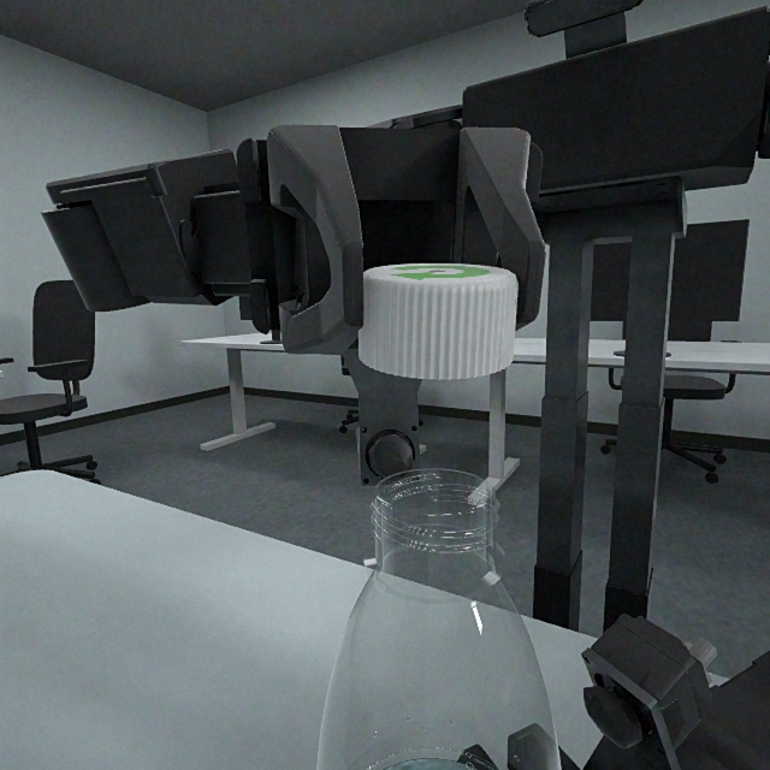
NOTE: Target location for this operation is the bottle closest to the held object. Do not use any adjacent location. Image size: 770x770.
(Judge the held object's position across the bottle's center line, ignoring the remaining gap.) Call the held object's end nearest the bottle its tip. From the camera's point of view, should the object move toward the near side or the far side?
Toward the far side.

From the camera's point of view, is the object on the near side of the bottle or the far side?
The near side.

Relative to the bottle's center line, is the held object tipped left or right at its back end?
right

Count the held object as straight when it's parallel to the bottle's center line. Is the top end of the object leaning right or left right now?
Right

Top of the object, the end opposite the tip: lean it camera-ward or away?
Away

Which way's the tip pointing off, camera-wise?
Away from the camera.

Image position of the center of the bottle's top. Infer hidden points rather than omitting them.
(433, 488)

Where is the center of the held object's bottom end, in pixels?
(434, 354)

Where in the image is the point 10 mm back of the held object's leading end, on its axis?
(436, 306)

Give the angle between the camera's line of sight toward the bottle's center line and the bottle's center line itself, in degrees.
68

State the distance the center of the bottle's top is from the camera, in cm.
11.2 cm

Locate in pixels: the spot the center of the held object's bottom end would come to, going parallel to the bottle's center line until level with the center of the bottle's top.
(435, 493)
